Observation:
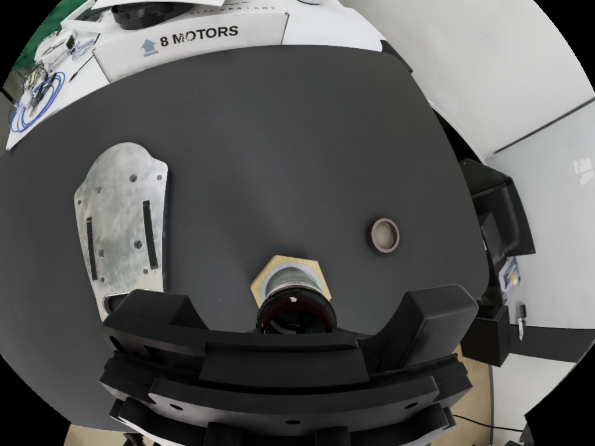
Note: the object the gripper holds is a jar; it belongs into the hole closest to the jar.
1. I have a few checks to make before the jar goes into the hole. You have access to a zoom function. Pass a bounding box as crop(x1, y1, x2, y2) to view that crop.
crop(260, 240, 380, 360)
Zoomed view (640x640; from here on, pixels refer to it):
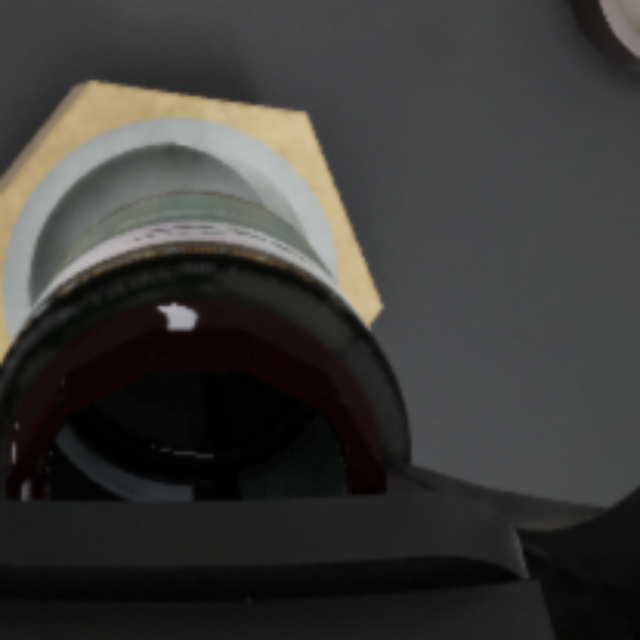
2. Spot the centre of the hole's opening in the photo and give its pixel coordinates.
[174, 287]
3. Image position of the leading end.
[191, 331]
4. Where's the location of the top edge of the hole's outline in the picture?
[174, 143]
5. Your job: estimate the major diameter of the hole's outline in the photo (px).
288 px
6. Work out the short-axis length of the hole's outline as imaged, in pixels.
280 px
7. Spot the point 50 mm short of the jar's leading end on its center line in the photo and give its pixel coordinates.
[193, 396]
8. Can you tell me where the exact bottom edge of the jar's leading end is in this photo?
[191, 461]
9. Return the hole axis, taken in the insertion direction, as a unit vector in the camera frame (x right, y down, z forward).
[-0.21, 0.18, 0.96]
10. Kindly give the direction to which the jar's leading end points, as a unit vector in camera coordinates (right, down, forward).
[-0.01, 0.12, 0.99]
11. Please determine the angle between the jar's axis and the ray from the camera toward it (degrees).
13°
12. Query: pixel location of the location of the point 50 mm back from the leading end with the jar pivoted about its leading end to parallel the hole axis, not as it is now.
[249, 377]
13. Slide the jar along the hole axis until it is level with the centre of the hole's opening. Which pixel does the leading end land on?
[171, 315]
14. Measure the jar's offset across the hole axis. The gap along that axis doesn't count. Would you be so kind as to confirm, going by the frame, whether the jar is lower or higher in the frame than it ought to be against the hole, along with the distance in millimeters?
Lower, 6.7 mm
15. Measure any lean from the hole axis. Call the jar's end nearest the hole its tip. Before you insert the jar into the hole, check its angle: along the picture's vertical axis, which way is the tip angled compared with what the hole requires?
Up
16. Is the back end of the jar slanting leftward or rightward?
It slants leftward.
